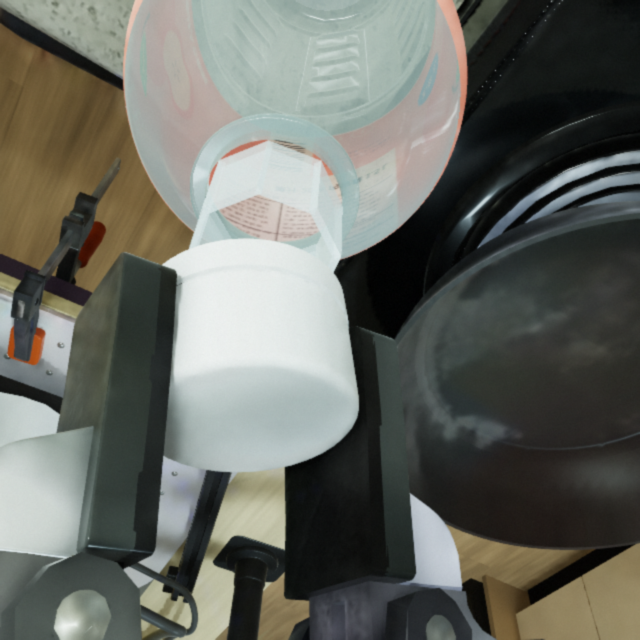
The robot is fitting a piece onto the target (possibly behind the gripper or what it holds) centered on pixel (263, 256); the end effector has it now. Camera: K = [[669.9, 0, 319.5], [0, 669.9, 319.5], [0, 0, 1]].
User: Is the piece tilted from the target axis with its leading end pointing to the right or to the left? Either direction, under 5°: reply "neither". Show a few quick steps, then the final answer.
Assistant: Leading end at [243, 309]
20 mm back along its center line: [247, 422]
If it were straight, that would be at [224, 403]
The difference has a component of 26.8 px to the right
At about 7.56 px/mm, that's 26.8 / 7.56 = 3.5 mm
Its rear end leans asin(3.5 / 20) = 10° that way, so its leading end points to the left
Final answer: Left
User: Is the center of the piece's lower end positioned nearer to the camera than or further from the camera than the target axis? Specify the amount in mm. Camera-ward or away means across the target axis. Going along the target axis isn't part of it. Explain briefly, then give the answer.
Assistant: Leading end at [243, 309], target at [263, 256]
Gap along the axis ≈ 12.7 mm
Pushed straight on, it lands at [253, 263]
Its miss has a component of 9.3 px further from the camera
Scale that way ≈ 4.92 px/mm
Offset = 9.3 / 4.92 = 1.9 mm
Final answer: Further, 1.9 mm
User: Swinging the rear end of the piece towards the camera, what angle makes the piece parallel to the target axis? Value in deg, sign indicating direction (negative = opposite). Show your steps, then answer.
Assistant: If it were straight, the piece would be seen about 39° from end-on
It's seen about 50° from end-on
Its rear end leans 50 - 39 = 11° further from the camera, so its leading end points nearer to the camera
Final answer: 11
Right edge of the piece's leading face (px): [341, 315]
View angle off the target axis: 34°
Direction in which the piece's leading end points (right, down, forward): [-0.10, -0.77, 0.63]
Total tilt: 14°
